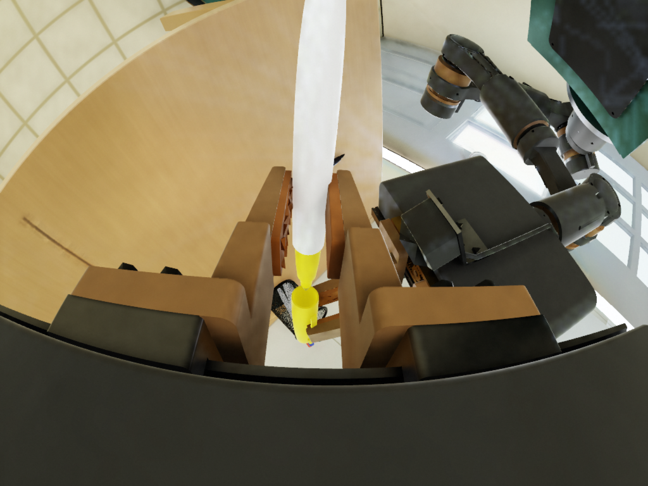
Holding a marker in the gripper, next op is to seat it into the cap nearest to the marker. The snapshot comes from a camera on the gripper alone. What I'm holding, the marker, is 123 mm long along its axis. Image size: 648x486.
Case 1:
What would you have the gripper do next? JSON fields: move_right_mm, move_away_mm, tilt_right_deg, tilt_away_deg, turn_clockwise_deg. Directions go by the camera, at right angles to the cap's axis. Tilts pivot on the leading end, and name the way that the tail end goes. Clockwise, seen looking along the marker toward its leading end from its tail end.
{"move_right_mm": -0.3, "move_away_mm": -3.7, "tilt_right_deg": -1, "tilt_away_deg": 1, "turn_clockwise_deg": 0}
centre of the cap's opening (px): [305, 296]
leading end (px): [305, 289]
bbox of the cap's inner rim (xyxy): [293, 286, 317, 307]
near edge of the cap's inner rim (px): [304, 307]
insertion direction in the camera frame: [-0.06, 0.65, 0.76]
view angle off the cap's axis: 29 degrees
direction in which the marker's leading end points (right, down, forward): [-0.08, 0.63, 0.78]
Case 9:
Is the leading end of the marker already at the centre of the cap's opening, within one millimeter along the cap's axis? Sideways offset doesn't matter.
yes
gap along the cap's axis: 0 mm
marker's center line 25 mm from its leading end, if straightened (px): [306, 258]
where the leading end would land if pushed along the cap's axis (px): [305, 290]
